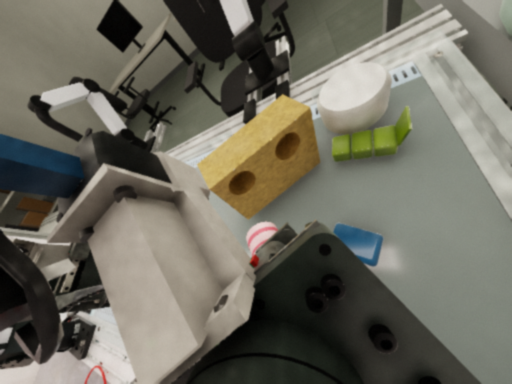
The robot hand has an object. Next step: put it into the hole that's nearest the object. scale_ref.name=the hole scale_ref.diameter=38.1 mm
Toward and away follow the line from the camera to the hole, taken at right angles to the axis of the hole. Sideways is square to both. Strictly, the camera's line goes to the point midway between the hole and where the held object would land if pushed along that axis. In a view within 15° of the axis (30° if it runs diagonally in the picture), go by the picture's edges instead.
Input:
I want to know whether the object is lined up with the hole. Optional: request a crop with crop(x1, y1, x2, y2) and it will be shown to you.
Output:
crop(160, 130, 290, 260)
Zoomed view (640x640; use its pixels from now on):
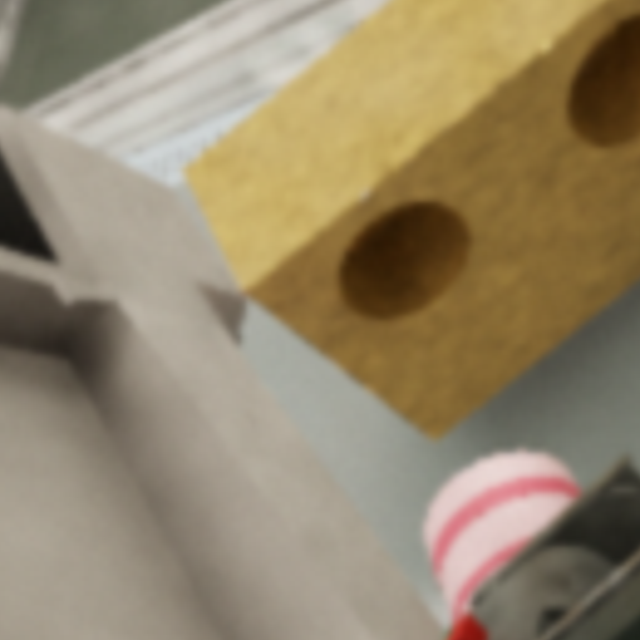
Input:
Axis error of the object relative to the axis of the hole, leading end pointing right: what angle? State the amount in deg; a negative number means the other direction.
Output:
5
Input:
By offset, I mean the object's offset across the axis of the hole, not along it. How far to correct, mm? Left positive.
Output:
-14.0 mm
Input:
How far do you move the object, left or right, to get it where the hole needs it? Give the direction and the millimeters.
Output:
14.0 mm right
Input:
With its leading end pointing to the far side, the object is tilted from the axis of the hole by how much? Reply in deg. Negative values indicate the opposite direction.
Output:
14
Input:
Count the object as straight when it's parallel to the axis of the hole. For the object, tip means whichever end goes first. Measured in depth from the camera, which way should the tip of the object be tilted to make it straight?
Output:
Toward the camera
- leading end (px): [498, 506]
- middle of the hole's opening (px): [406, 263]
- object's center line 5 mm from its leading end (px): [506, 525]
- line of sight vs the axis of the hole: 46°
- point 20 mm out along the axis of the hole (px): [440, 310]
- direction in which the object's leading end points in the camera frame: [-0.31, -0.52, 0.79]
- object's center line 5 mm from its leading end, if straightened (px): [510, 526]
